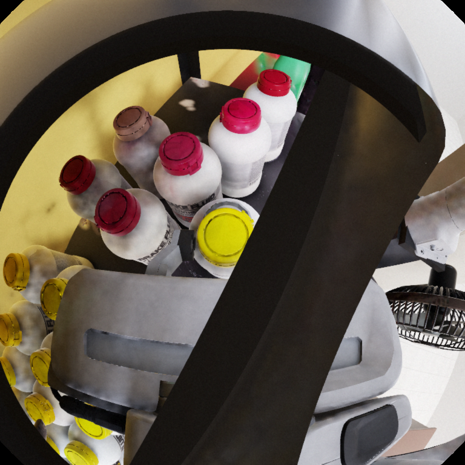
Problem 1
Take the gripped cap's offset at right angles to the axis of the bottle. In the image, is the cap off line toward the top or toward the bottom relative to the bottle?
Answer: Toward the bottom
